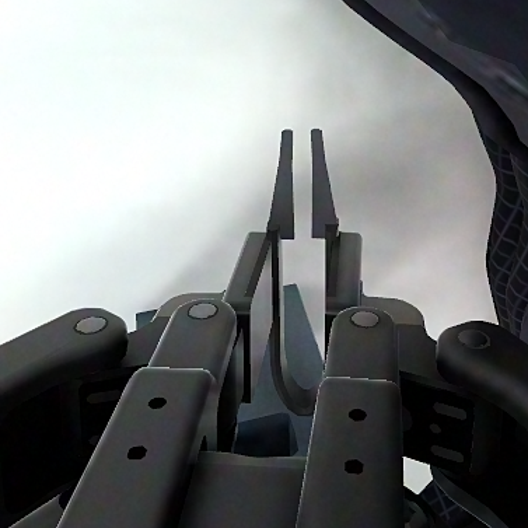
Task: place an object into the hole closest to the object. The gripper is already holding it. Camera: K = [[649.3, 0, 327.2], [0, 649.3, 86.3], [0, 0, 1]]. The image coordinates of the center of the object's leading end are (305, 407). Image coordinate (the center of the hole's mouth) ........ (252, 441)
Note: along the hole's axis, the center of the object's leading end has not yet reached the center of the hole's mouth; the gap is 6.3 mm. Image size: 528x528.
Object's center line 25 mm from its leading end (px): (304, 325)
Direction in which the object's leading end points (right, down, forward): [0.00, 0.96, 0.27]
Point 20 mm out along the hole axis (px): (249, 386)
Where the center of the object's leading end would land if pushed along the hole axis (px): (305, 423)
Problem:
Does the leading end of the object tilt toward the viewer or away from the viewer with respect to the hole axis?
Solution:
Toward
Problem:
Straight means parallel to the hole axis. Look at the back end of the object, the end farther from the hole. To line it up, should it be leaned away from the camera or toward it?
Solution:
Toward it
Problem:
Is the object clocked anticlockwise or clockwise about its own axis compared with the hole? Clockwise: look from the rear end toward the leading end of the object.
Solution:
Clockwise
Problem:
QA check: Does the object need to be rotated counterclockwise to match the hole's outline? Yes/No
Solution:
Yes
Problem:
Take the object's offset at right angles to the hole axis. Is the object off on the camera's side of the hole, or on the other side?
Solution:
the other side
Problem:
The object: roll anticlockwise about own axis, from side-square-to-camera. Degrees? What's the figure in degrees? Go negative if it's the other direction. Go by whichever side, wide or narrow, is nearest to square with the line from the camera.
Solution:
-6
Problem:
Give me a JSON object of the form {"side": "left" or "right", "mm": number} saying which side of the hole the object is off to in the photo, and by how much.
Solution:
{"side": "right", "mm": 14}
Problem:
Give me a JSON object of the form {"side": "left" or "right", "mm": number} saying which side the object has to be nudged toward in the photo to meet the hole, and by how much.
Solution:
{"side": "left", "mm": 14}
